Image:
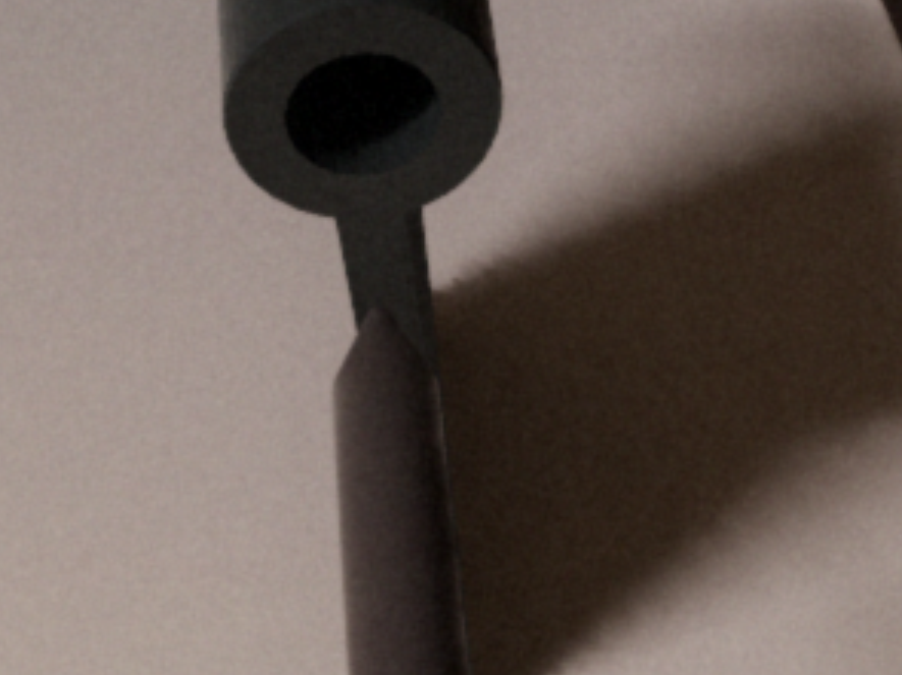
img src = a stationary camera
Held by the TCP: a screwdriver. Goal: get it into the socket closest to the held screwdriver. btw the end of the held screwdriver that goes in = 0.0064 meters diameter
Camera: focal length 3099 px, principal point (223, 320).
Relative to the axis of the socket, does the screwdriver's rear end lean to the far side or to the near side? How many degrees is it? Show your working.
If it were straight, the screwdriver would be seen about 43° from end-on
It's seen about 35° from end-on
Its rear end leans 43 - 35 = 8° to the near side, so its leading end points to the far side
Answer: near side, 8°
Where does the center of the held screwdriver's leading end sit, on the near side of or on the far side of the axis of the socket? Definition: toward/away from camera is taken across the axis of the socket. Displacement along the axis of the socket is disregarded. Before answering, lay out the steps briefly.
Leading end at (379, 317), socket at (363, 115)
Gap along the axis ≈ 14.9 mm
Pushed straight in, it lands at (364, 164)
Its miss has a component of 48.9 px to the far side
Scale that way ≈ 11.78 px/mm
Offset = 48.9 / 11.78 = 4.2 mm
Answer: far side
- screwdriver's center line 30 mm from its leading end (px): (404, 630)
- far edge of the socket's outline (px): (369, 175)
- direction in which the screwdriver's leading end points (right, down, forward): [-0.01, -0.57, 0.82]
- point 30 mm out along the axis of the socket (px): (395, 442)
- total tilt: 8°
